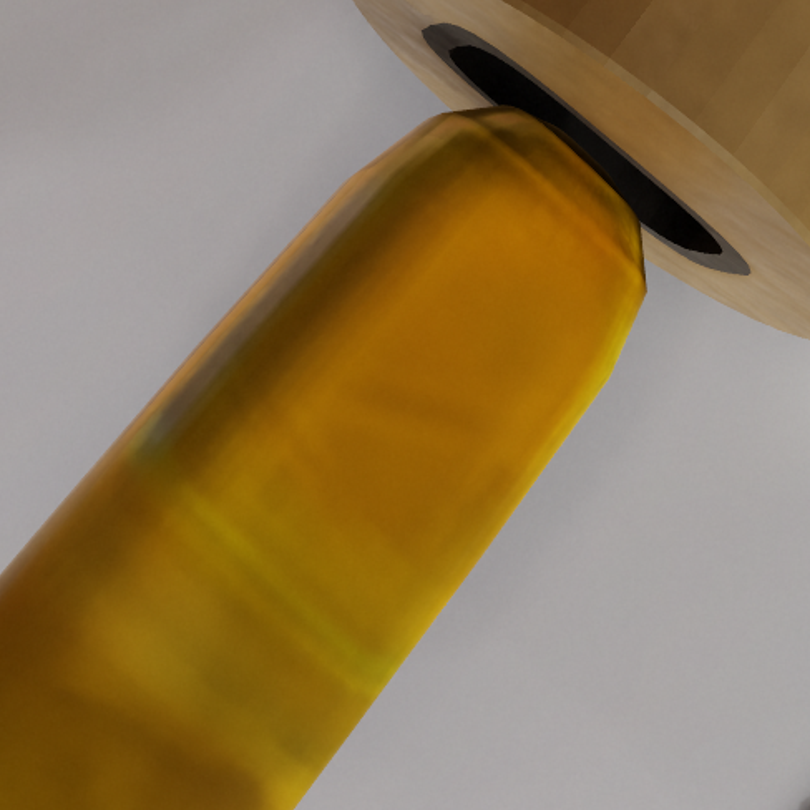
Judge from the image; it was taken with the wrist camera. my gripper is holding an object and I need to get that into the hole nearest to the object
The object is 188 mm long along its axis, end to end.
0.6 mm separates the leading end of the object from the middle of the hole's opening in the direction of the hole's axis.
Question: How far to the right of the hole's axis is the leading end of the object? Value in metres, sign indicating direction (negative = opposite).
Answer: -0.0002
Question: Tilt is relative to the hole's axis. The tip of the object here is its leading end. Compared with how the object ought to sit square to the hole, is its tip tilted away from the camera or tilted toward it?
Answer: Away from the camera
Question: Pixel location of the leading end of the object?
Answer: (577, 156)
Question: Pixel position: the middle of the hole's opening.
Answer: (583, 152)
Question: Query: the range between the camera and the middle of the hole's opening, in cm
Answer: 13.0 cm
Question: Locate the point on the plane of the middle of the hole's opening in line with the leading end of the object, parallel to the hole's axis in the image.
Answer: (581, 151)
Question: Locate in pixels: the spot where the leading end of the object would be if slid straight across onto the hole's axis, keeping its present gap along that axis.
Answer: (580, 156)
